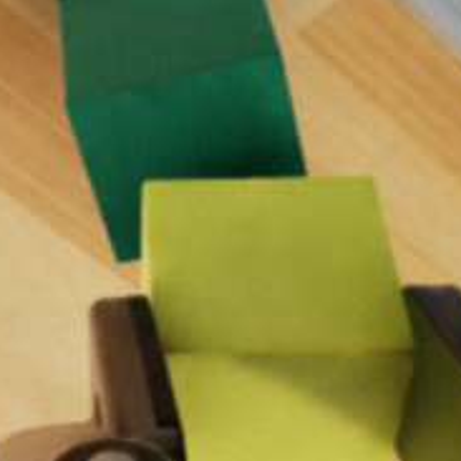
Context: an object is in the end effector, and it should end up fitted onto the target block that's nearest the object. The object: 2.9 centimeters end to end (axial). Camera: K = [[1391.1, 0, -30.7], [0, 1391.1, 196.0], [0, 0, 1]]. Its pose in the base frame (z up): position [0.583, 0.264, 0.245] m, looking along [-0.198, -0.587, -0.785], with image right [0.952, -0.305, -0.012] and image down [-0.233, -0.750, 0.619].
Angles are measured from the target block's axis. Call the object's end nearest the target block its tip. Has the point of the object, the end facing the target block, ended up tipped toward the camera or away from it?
Toward the camera

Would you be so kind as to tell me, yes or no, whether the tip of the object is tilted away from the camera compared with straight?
No

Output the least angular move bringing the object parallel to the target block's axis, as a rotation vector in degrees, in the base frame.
[-4, 3, 0]

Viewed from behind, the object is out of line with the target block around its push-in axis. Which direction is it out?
Clockwise

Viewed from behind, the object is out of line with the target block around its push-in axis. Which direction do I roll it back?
Counterclockwise

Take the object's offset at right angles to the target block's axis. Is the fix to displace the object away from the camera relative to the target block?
No

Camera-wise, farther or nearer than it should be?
Farther

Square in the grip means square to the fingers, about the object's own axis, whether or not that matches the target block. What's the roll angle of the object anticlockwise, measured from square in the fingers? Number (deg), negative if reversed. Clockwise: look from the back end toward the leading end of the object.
1

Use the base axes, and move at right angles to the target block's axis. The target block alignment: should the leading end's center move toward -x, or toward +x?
-x

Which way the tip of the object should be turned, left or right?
It should be turned to the left.

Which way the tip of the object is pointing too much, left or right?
It points too much to the right.

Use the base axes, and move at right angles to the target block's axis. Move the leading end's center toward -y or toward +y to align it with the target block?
+y

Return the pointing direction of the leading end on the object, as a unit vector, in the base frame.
[0.06, 0.08, -1.00]

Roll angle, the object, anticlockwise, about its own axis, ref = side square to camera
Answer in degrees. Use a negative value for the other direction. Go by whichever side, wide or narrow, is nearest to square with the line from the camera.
-10

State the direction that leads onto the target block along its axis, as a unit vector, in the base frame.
[0.00, 0.00, -1.00]

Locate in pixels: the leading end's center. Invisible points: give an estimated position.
(250, 254)

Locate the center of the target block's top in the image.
(194, 166)

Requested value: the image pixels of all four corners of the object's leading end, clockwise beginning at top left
(142, 178), (374, 173), (347, 324), (139, 326)

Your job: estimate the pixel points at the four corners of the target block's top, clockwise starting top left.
(62, 108), (282, 52), (318, 221), (116, 267)

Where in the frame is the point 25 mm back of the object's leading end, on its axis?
(271, 401)

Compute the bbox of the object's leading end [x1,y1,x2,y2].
[139, 173, 374, 326]

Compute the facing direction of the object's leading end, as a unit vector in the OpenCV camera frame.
[0.04, -0.69, 0.73]

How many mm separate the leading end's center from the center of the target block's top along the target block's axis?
9.4 mm

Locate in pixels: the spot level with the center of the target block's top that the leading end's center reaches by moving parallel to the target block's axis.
(240, 211)

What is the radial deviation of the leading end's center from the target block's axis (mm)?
10.5 mm
